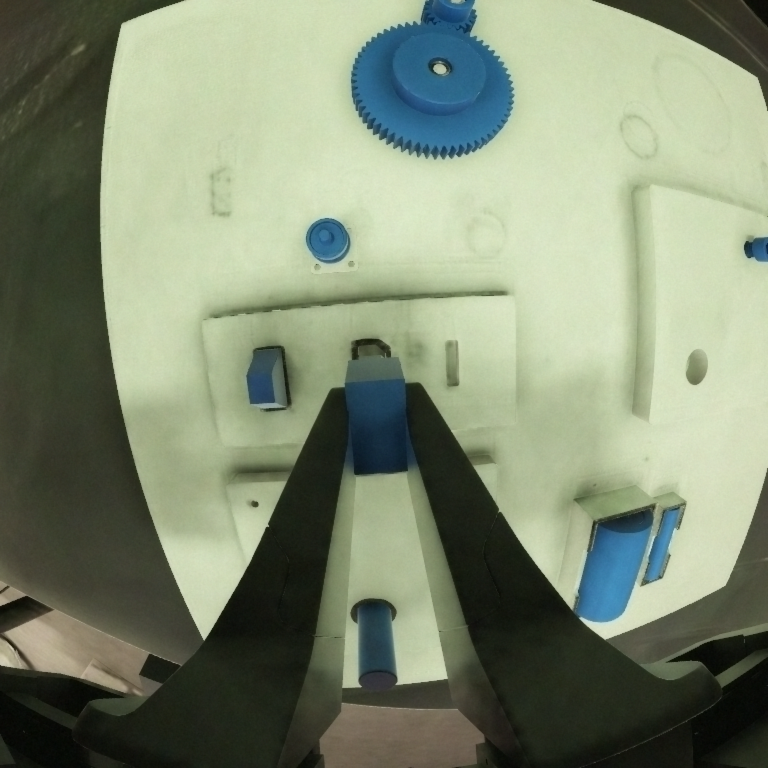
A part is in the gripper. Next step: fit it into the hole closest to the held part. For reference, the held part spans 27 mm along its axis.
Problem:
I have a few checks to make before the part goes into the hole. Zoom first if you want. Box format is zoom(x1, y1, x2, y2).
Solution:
zoom(270, 290, 440, 460)
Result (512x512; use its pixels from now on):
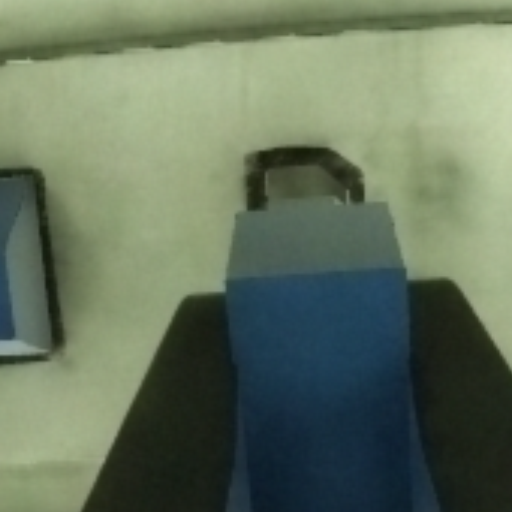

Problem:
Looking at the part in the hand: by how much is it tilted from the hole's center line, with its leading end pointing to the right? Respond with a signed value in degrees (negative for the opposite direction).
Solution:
+1

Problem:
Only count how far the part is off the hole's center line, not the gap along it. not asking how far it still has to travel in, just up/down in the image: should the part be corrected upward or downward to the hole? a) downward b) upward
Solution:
a

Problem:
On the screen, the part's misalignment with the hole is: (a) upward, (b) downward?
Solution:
(a) upward

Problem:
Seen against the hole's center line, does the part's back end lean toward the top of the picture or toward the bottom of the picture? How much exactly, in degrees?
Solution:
down, 6 deg

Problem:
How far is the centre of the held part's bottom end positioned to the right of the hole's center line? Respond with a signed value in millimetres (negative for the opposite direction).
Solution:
-0.3

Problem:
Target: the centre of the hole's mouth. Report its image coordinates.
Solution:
(311, 242)

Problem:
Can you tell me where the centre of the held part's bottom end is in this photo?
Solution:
(318, 287)

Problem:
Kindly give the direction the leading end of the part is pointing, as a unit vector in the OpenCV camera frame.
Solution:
[-0.04, -0.33, 0.94]

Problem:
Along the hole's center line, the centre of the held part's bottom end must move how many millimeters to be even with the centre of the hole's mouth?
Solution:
Hard to tell when looking along the axis: roughly 31 to 46 mm. A look from the side would settle it.

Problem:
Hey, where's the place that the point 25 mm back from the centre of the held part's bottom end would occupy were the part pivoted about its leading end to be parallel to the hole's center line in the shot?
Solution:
(330, 372)

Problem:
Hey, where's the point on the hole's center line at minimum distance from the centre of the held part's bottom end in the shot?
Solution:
(322, 319)

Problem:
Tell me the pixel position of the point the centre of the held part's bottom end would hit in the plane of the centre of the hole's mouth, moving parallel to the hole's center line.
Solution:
(308, 218)
